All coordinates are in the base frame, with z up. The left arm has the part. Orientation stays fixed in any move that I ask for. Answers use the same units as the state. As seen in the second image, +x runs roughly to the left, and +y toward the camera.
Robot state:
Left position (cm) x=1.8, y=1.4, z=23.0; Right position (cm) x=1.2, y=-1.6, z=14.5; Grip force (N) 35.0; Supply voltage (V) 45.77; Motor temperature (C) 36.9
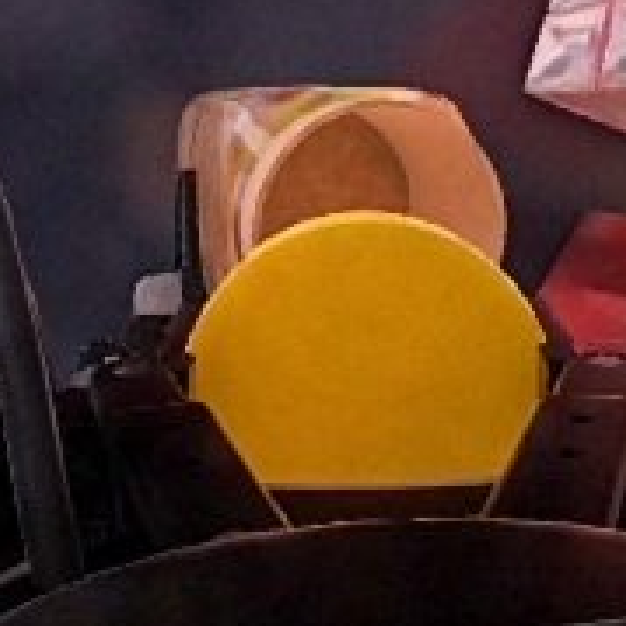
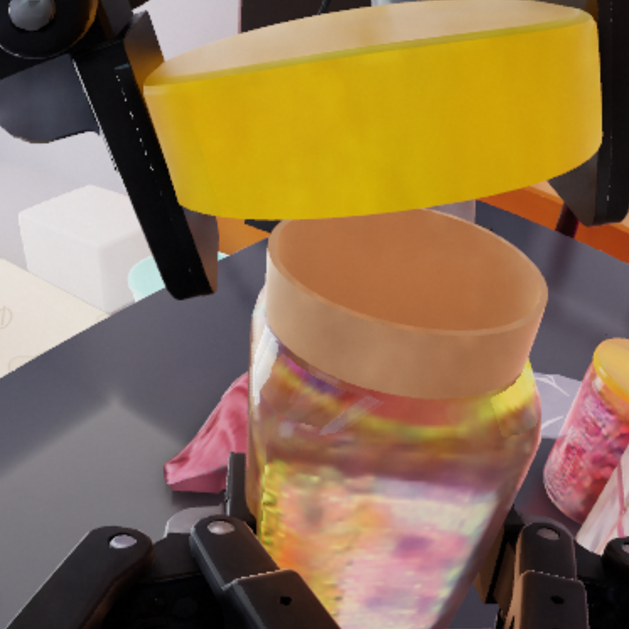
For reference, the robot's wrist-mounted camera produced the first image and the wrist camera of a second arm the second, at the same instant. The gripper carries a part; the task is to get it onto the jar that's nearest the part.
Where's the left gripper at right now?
x=1.8, y=1.4, z=23.0
